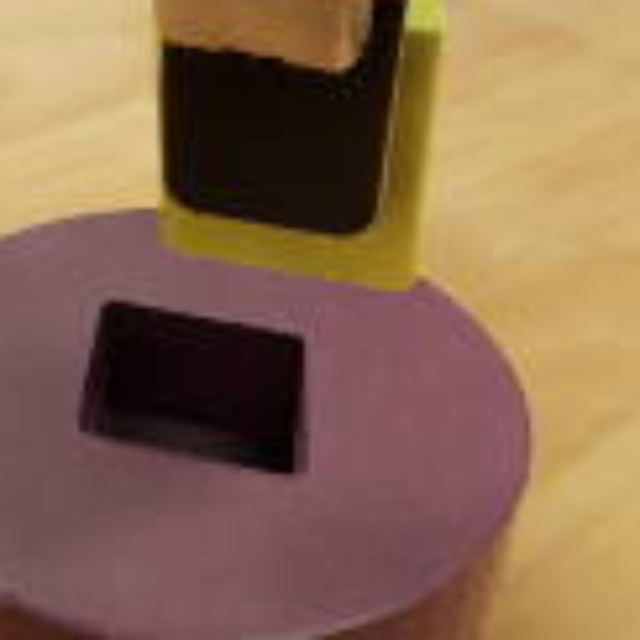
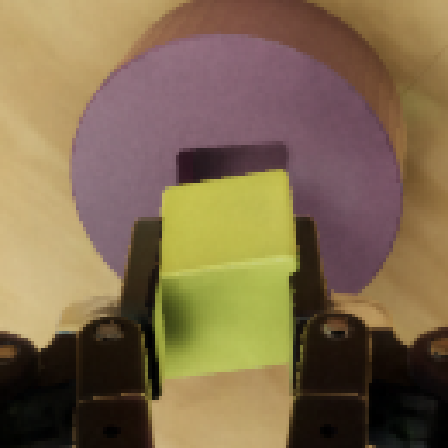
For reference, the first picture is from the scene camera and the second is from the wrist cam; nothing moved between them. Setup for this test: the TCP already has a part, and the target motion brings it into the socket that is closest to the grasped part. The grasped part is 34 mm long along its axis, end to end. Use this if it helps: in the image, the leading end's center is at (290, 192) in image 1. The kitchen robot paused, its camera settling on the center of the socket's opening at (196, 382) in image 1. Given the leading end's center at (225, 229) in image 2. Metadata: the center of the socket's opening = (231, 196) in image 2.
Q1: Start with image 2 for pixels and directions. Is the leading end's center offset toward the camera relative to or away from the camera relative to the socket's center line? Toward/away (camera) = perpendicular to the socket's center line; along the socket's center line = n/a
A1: Toward
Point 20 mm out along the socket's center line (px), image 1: (204, 258)
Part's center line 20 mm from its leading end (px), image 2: (225, 279)
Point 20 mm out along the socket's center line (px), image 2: (217, 234)
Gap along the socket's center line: 34.8 mm
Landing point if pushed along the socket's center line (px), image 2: (249, 162)
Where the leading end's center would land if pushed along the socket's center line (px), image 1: (267, 419)
